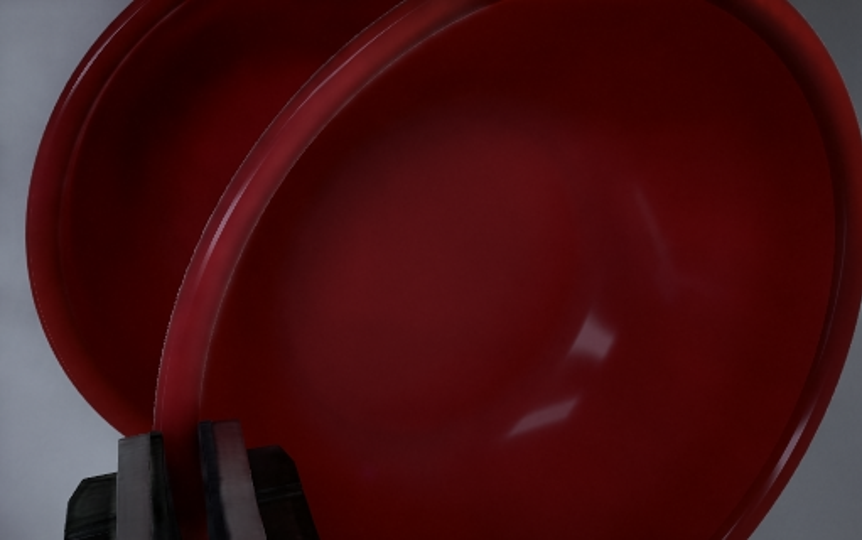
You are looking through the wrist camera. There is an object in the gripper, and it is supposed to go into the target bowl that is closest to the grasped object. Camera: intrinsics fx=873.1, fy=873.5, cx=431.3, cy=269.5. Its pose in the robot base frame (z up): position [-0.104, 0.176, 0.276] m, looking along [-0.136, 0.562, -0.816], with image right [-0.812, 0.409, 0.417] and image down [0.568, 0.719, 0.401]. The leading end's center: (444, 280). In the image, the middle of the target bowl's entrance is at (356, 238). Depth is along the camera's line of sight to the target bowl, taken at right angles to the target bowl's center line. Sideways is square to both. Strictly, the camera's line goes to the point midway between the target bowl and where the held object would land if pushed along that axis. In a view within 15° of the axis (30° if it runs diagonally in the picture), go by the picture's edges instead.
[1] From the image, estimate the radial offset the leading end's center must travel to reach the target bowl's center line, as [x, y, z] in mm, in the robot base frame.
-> [10.3, -6.9, 0.0]
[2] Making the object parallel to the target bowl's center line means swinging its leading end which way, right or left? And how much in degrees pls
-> Right, 5°
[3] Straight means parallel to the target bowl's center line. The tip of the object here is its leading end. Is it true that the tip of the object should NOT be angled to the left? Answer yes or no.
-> yes
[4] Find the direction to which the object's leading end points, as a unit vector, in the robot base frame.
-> [0.08, 0.03, -1.00]
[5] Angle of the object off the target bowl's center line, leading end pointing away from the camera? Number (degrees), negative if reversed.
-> 1
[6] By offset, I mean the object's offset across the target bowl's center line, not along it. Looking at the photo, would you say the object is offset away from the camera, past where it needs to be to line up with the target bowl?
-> Yes
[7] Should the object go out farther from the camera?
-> No
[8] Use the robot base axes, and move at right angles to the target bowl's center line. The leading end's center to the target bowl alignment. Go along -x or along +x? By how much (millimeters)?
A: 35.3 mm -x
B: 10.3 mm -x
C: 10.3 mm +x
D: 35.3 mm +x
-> C
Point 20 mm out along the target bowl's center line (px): (383, 267)
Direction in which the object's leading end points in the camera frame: [-0.47, -0.33, 0.82]
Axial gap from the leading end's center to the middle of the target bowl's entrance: 30.2 mm
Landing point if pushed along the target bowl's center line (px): (397, 235)
